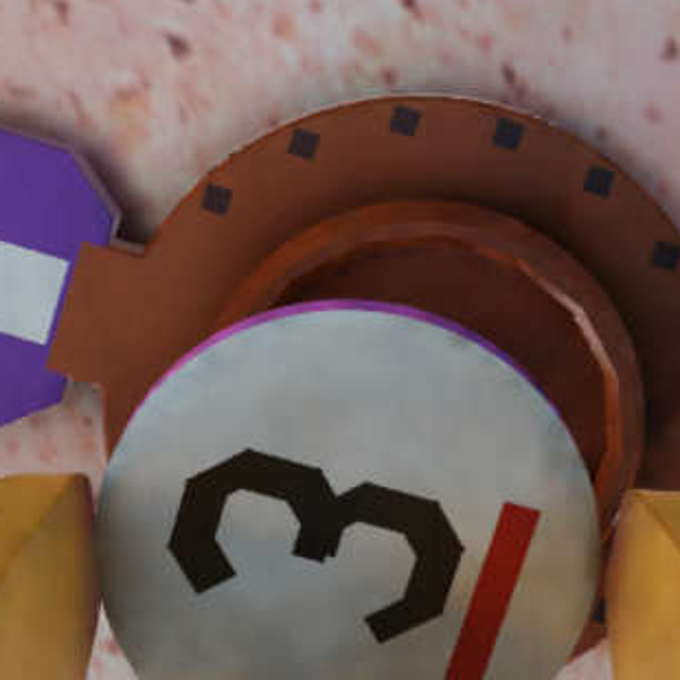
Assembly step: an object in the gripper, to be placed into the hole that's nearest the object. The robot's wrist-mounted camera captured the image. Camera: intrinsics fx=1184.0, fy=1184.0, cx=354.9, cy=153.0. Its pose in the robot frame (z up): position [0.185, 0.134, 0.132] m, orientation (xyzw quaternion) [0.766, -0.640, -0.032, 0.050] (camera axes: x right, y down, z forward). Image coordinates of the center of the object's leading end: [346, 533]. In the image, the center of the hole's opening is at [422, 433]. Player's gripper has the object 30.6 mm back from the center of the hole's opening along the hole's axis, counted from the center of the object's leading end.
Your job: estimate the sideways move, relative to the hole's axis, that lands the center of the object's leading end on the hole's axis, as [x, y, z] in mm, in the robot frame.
[-1.2, -8.7, 0.0]
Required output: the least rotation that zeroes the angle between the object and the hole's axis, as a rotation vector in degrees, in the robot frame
[1, 4, 0]
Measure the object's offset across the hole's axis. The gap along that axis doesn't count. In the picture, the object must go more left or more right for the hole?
More right
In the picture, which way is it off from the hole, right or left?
left
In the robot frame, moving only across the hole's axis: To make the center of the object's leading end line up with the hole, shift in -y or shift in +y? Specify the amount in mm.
-y, 8.7 mm
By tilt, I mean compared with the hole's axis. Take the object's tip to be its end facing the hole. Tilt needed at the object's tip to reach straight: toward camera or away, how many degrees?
Away, 3°
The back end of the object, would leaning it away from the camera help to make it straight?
No
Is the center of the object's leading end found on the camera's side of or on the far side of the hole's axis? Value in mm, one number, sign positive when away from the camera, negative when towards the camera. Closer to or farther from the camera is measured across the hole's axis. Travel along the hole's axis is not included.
-3.7
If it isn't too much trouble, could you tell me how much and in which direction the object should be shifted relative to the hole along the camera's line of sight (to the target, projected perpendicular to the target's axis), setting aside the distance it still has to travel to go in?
3.7 mm away from the camera
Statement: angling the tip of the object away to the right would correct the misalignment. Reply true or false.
false
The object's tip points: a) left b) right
b
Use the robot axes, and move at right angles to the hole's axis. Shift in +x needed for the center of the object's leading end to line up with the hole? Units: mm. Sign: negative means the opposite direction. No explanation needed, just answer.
-1.2
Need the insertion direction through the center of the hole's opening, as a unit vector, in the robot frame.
[0.00, 0.00, -1.00]
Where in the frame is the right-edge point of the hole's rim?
[619, 411]
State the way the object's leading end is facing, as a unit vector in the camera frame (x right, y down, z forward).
[0.01, -0.18, 0.98]
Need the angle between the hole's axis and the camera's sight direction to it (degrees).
20°
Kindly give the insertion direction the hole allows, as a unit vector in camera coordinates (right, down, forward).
[-0.01, -0.12, 0.99]
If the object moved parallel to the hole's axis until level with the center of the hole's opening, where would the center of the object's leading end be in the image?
[344, 409]
